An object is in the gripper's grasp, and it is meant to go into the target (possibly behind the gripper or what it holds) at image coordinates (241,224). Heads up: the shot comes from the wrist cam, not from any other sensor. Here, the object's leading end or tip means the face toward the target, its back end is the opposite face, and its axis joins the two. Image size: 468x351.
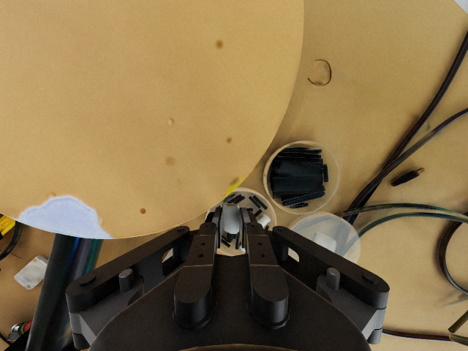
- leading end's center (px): (230, 216)
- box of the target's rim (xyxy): [206, 191, 275, 256]
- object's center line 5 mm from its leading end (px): (230, 218)
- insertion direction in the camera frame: [-0.02, -0.15, 0.99]
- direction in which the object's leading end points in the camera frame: [-0.02, -0.15, 0.99]

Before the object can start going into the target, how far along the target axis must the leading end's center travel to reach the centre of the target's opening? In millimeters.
Can't tell exactly at this size: probably 22 to 43 mm. A closer look would help.
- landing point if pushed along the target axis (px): (230, 207)

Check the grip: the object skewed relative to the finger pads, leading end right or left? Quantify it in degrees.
Hard to tell from this view: probably between 31 degrees left and 4 degrees right. A closer look or another angle would help.

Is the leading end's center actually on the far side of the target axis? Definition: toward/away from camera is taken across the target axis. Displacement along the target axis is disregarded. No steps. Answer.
no

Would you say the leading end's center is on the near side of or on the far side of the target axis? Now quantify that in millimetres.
24.8 mm to the near side
